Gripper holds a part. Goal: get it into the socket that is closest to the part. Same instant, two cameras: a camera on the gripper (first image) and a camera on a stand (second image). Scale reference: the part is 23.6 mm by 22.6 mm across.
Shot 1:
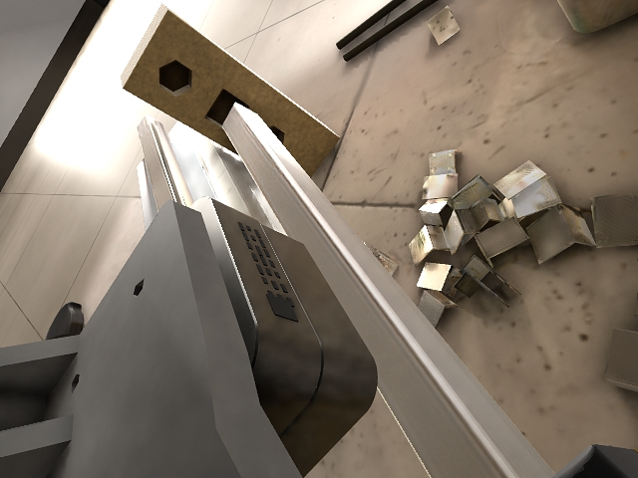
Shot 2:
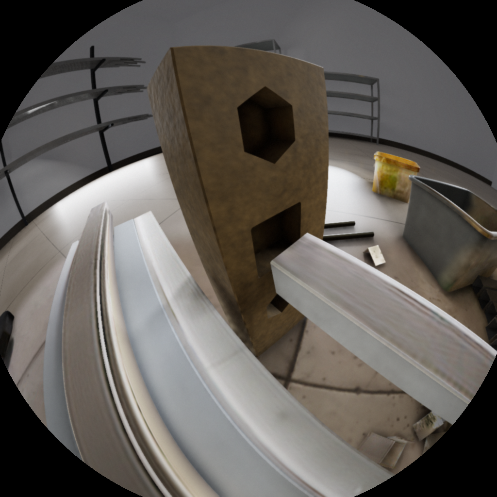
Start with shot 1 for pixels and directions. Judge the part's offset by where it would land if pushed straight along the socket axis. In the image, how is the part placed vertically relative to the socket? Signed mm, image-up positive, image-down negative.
-6.3 mm

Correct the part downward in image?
No

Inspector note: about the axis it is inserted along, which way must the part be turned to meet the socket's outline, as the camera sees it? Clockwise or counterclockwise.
clockwise

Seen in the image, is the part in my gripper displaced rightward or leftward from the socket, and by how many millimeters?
Rightward, 8.3 mm
